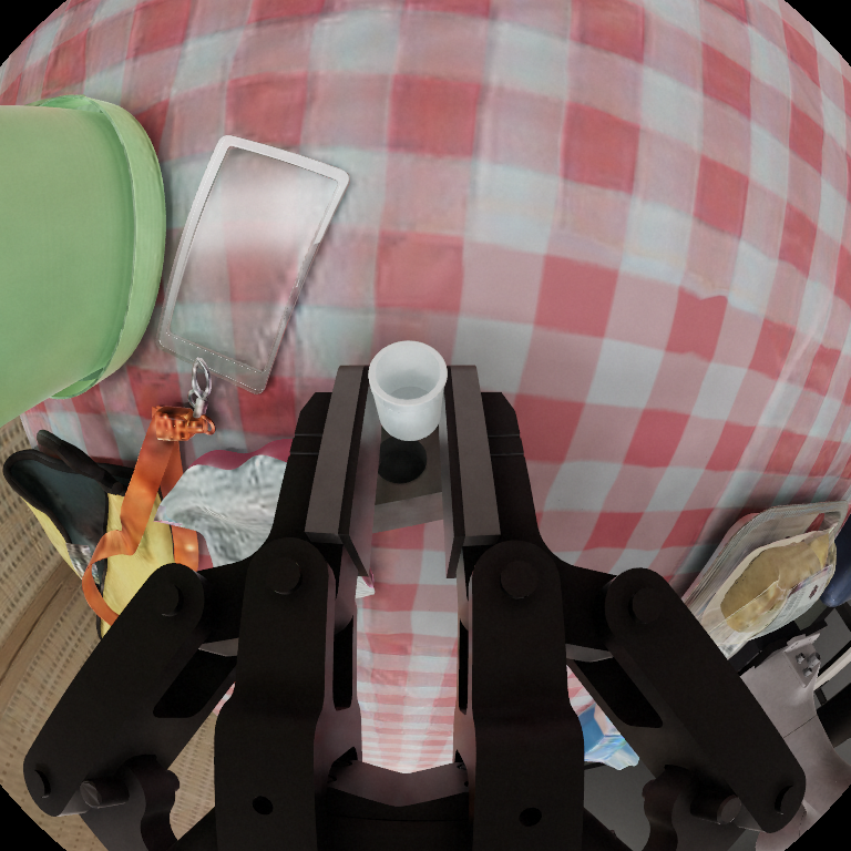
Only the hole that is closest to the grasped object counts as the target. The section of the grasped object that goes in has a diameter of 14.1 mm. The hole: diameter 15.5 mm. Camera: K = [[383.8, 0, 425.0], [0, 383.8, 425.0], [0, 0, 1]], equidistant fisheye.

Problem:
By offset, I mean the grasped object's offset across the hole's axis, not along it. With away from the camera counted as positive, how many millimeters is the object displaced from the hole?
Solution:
-2.4 mm

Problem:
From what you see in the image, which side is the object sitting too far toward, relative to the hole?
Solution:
The right

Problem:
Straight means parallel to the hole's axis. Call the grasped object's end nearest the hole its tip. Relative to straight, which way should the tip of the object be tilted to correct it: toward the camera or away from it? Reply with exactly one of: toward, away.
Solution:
toward

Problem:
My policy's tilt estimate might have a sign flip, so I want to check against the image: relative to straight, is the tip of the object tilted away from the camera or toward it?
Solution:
The tip is tilted away from the camera.
